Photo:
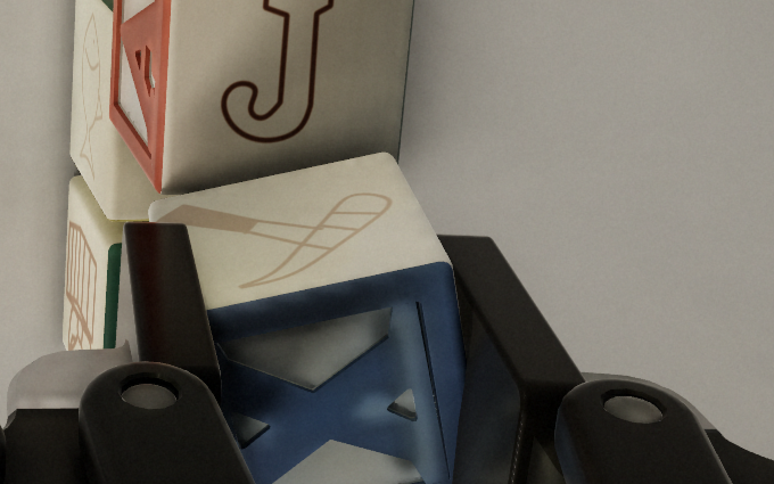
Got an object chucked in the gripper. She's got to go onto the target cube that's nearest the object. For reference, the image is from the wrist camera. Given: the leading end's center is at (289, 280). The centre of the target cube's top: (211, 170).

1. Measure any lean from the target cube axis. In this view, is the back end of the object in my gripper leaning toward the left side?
Yes
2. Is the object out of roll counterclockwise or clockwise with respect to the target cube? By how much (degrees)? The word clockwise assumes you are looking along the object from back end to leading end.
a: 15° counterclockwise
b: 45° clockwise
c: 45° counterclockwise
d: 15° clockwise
a
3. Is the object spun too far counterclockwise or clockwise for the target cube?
Counterclockwise
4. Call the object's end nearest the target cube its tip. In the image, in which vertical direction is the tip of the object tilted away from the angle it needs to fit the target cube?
Up
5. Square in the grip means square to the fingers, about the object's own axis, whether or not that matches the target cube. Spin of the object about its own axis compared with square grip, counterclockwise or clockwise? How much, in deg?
Counterclockwise, 15°
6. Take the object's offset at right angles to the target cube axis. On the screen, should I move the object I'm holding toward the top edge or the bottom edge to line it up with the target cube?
top
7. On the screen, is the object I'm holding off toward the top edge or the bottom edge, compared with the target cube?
bottom
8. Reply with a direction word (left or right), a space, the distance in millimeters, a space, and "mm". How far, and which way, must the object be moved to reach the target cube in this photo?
left 1 mm
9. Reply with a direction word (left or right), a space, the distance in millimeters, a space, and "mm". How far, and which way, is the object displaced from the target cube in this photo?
right 1 mm
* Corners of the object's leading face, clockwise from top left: (145, 198), (392, 146), (426, 358), (192, 406)
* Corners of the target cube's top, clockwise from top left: (110, 120), (315, 114), (306, 218), (106, 227)
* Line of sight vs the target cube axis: 25°
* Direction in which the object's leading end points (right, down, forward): [-0.04, -0.35, 0.94]
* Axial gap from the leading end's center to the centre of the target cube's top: 33 mm
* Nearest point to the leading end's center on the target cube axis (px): (284, 260)
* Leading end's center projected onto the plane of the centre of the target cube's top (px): (215, 188)
